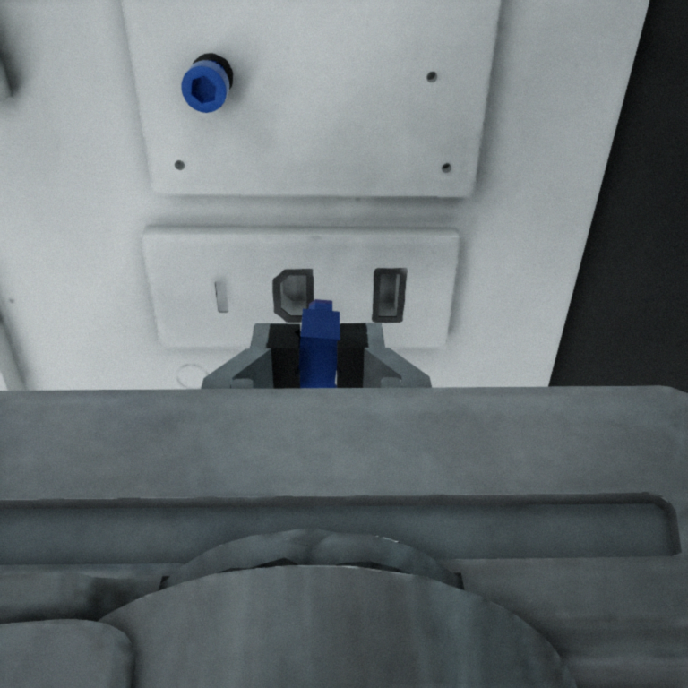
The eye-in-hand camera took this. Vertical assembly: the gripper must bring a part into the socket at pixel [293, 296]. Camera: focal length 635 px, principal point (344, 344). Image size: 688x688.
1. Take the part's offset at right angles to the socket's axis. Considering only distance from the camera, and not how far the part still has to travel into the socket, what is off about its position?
It is too close to the camera

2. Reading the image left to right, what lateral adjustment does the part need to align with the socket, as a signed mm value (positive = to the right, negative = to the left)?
-9.6 mm

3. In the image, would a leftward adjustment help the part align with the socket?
Yes

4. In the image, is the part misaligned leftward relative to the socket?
No
